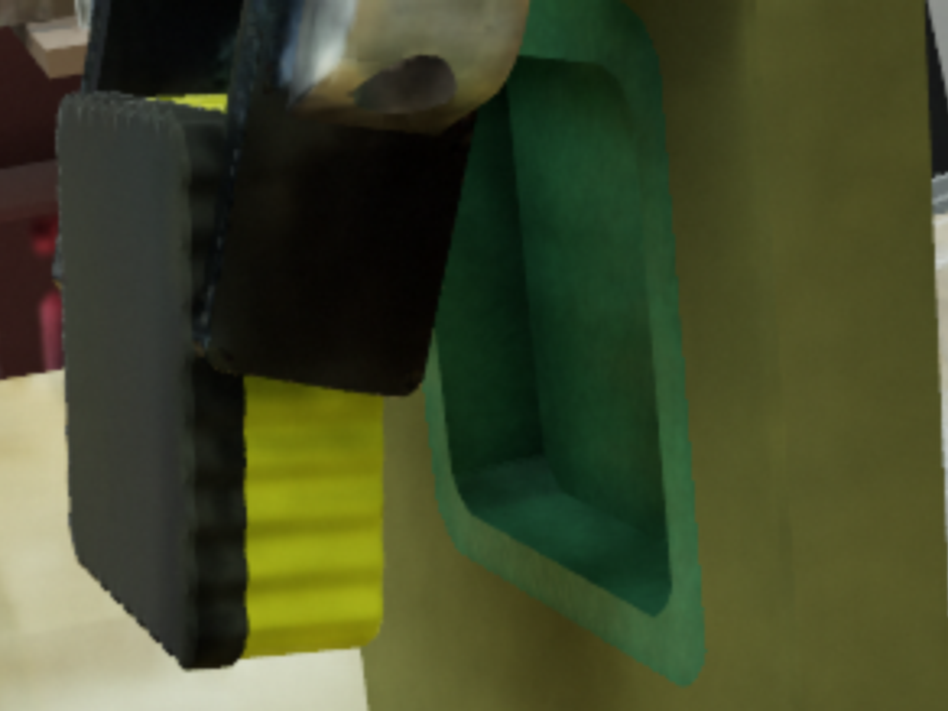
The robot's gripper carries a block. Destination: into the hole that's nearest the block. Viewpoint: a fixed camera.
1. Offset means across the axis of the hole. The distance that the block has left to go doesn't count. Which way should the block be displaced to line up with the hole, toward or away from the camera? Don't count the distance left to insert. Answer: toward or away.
toward

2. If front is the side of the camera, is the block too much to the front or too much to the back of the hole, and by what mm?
Too much to the back, 7.4 mm.

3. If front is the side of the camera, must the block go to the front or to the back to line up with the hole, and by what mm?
To the front, 7.4 mm.

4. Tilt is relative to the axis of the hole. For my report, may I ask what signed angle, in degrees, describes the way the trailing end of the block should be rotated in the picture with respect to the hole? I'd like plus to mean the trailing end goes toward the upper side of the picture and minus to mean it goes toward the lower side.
-8°

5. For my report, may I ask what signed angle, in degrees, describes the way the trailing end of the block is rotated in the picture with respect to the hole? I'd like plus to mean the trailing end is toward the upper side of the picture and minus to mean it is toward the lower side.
+8°

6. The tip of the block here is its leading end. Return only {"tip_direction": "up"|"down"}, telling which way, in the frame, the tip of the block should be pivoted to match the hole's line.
{"tip_direction": "up"}

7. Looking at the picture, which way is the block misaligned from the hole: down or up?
Up

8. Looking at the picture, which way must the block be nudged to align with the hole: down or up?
Down
